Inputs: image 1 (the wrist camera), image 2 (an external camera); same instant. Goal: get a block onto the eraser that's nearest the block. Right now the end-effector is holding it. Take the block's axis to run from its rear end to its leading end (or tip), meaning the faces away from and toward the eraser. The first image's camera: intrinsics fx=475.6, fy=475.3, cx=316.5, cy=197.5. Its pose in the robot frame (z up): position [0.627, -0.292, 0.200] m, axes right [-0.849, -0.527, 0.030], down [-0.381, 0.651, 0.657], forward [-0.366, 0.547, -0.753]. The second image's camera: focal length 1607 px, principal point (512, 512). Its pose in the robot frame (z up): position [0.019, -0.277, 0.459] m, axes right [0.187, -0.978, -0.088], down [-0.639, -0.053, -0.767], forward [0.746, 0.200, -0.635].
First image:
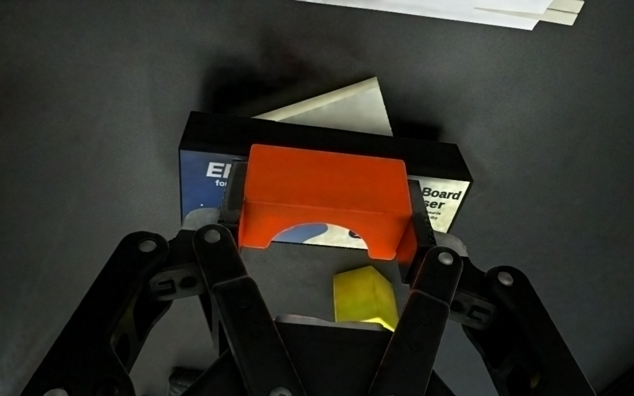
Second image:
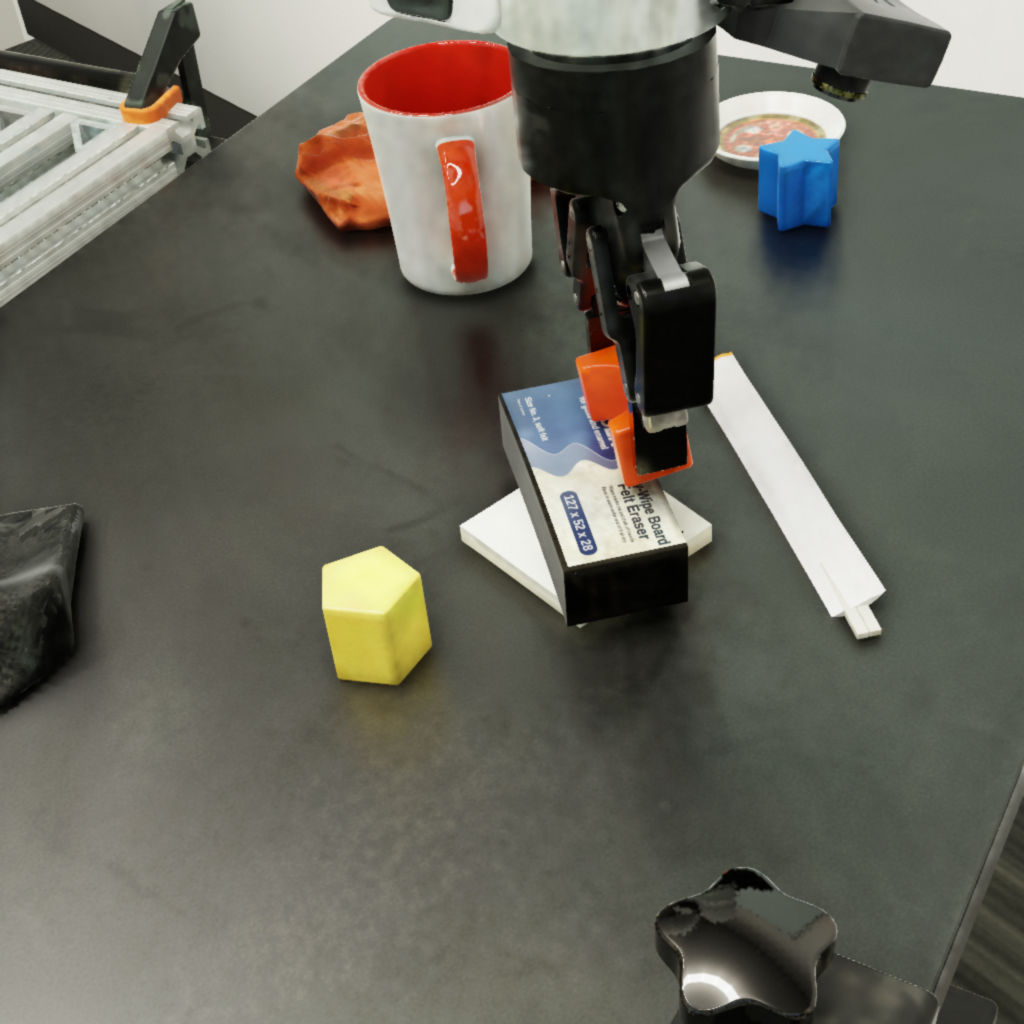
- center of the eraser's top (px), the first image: (324, 209)
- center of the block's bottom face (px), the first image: (324, 176)
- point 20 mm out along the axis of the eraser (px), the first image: (326, 241)
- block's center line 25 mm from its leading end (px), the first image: (323, 223)
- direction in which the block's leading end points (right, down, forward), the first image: [0.02, -0.74, 0.67]
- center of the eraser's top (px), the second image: (588, 465)
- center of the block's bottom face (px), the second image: (638, 438)
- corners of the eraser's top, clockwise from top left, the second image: (499, 392), (609, 371), (691, 547), (565, 574)
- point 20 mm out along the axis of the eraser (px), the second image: (585, 427)
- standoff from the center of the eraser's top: 5 mm
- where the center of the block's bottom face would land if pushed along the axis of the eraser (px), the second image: (639, 448)
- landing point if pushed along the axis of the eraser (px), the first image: (323, 168)

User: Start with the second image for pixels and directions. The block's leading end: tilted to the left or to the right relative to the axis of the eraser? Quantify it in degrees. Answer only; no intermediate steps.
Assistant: right, 8 degrees

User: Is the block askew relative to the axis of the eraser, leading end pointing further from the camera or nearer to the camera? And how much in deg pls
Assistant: 0 degrees

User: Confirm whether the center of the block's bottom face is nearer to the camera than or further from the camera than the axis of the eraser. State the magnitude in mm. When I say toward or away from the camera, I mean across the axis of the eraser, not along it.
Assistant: further, 9 mm

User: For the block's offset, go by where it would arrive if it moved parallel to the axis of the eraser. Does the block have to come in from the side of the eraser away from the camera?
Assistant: Yes

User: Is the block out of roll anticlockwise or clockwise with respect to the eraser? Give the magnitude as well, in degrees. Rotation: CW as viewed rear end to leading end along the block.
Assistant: anticlockwise, 2 degrees

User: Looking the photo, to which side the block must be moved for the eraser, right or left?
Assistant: Left

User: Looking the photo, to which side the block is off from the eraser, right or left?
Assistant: Right
